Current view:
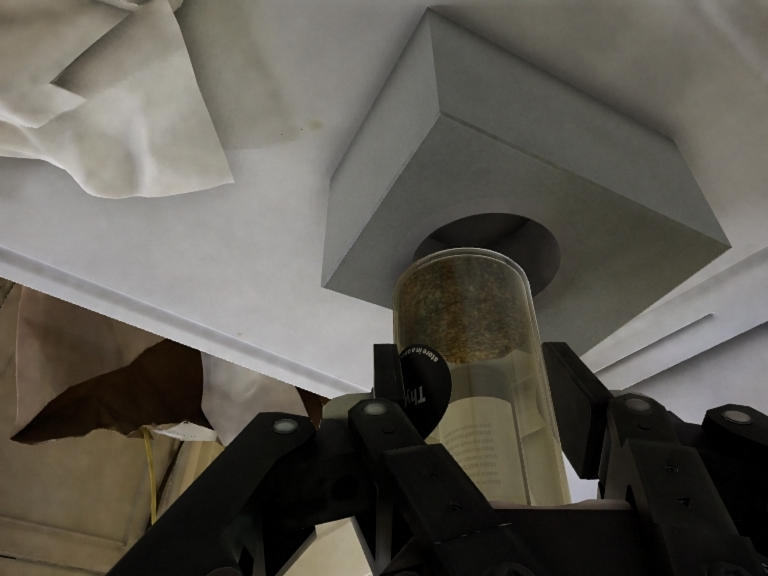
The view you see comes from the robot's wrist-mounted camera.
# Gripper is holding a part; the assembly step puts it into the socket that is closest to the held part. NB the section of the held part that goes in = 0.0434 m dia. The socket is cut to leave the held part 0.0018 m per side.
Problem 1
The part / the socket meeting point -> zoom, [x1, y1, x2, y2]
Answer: [250, 110, 680, 540]
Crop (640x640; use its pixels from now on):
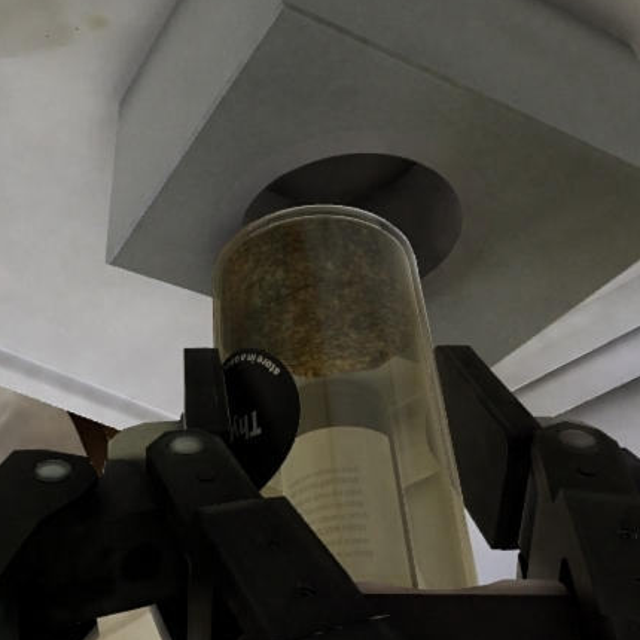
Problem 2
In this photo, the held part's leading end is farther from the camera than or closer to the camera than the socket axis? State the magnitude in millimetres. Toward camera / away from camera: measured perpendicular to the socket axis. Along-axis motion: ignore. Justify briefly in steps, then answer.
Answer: Leading end at [311, 259], socket at [349, 234]
Gap along the axis ≈ 1.5 mm
Pushed straight in, it lands at [310, 253]
Its miss has a component of 13.6 px farther from the camera
Scale that way ≈ 3.05 px/mm
Offset = 13.6 / 3.05 = 4.5 mm
Final answer: Farther, 4.5 mm
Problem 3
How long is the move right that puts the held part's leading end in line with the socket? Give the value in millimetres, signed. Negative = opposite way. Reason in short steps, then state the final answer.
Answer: Leading end at [311, 259], socket at [349, 234]
Gap along the axis ≈ 1.5 mm
Pushed straight in, it lands at [310, 253]
Its miss has a component of 41.0 px left
Scale that way ≈ 4.7 px/mm
Offset = 41.0 / 4.7 = 8.7 mm
Final answer: 8.7
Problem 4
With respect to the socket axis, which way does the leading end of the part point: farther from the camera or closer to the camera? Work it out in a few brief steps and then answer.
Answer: If it were straight, the part would be seen about 50° from end-on
It's seen about 54° from end-on
Its rear end leans 54 - 50 = 4° farther from the camera, so its leading end points closer to the camera
Final answer: Closer
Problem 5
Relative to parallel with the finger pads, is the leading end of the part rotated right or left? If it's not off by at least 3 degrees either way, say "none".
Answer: none
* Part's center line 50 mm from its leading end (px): [334, 478]
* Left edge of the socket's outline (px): [240, 249]
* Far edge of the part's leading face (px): [319, 308]
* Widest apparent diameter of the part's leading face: 186 px
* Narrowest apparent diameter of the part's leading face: 108 px
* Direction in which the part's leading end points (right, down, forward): [-0.01, -0.81, 0.59]
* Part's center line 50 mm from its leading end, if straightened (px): [335, 470]
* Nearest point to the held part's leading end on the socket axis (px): [350, 240]
